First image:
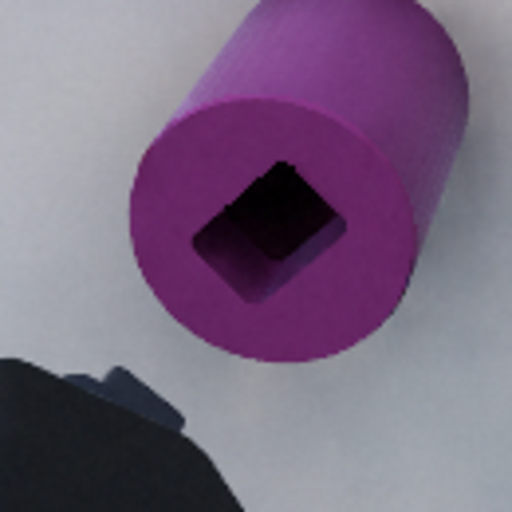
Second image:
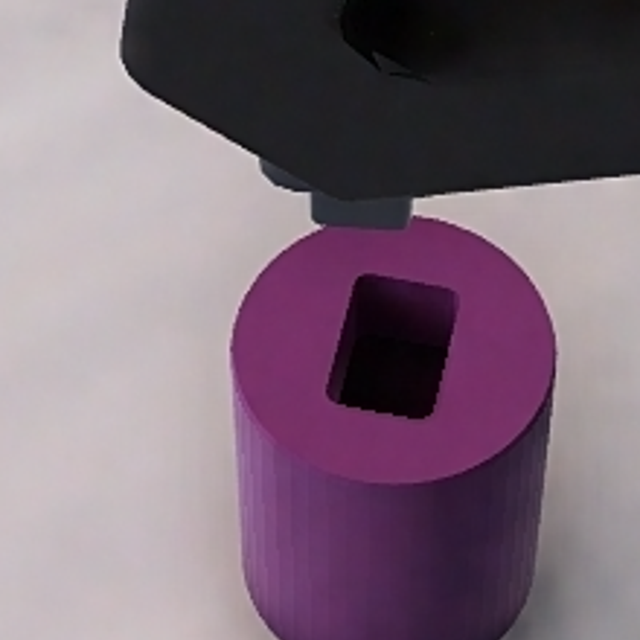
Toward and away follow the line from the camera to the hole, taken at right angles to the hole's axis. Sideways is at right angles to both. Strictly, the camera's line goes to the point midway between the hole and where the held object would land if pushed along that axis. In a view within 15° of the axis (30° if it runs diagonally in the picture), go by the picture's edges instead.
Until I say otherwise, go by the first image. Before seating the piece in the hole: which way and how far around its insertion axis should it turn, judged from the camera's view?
clockwise 7°
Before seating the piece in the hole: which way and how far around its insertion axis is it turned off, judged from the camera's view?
counterclockwise 7°
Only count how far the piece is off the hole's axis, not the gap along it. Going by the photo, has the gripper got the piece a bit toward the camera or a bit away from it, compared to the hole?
A bit away from the camera, 4 mm.
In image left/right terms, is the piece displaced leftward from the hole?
Yes
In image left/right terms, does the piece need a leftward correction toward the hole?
No
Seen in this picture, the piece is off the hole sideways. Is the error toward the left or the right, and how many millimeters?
Toward the left, 2 mm
